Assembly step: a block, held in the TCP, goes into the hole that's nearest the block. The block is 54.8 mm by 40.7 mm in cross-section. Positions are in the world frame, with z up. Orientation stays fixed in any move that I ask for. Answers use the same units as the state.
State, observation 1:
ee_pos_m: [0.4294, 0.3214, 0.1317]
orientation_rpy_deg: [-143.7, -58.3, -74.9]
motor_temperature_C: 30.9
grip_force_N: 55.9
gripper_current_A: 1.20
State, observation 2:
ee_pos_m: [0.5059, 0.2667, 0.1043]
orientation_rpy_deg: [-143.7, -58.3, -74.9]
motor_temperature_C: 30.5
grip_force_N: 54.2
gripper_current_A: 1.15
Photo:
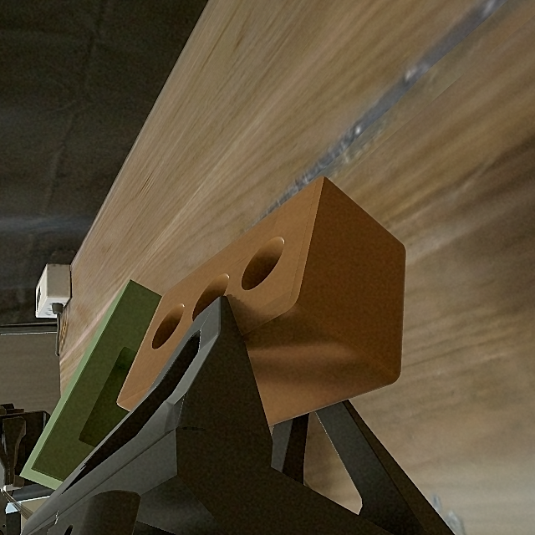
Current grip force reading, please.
54.2 N
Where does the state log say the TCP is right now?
[0.5059, 0.2667, 0.1043]
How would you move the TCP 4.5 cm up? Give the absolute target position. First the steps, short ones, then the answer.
Now at [0.5059, 0.2667, 0.1043]
Move by [0.0000, 0.0000, 0.0450]
x: 0.5059 + 0.0000 = 0.5059
y: 0.2667 + 0.0000 = 0.2667
z: 0.1043 + 0.0450 = 0.1493
=> [0.5059, 0.2667, 0.1493]
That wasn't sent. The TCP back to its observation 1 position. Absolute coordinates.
[0.4294, 0.3214, 0.1317]
